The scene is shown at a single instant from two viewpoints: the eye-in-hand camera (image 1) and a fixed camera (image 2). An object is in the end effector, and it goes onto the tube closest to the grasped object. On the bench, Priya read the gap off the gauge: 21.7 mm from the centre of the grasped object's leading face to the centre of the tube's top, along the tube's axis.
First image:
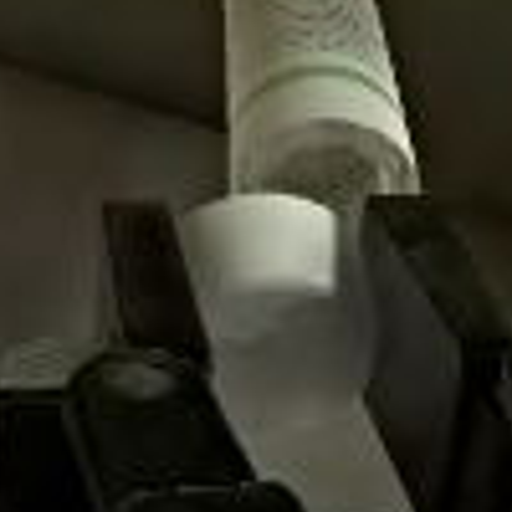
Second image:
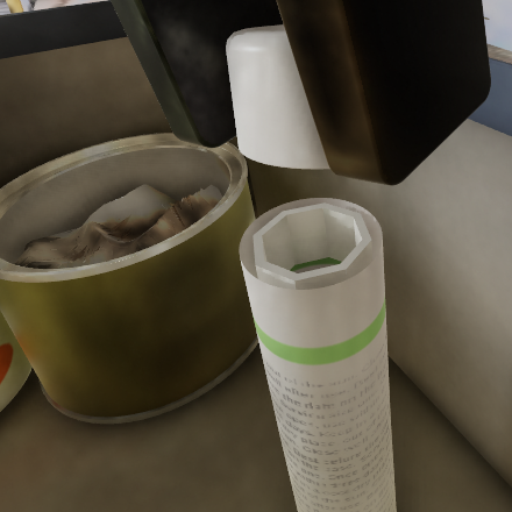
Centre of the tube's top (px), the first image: (325, 201)
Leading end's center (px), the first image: (254, 276)
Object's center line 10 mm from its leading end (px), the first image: (266, 338)
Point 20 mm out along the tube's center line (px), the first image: (339, 288)
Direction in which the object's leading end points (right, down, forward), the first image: [-0.01, -0.56, 0.83]
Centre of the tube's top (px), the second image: (311, 237)
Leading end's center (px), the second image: (335, 137)
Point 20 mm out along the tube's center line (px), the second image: (295, 126)
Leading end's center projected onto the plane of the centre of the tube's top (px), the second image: (348, 268)
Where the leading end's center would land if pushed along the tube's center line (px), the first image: (248, 182)

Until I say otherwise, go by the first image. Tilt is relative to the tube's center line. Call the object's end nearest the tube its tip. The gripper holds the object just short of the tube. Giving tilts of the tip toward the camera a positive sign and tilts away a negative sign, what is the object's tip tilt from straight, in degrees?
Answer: +10°

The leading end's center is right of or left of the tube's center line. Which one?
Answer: Left

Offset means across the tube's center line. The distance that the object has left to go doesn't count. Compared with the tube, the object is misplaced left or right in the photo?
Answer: Left

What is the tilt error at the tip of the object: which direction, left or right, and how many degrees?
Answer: Left, 4°

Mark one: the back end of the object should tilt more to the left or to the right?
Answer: left

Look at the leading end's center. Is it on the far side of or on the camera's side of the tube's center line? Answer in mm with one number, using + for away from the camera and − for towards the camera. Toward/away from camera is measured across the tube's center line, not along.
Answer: -4

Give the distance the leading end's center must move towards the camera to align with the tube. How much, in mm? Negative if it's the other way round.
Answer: -4

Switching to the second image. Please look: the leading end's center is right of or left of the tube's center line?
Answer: Right

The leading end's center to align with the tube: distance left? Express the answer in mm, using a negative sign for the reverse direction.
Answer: 5
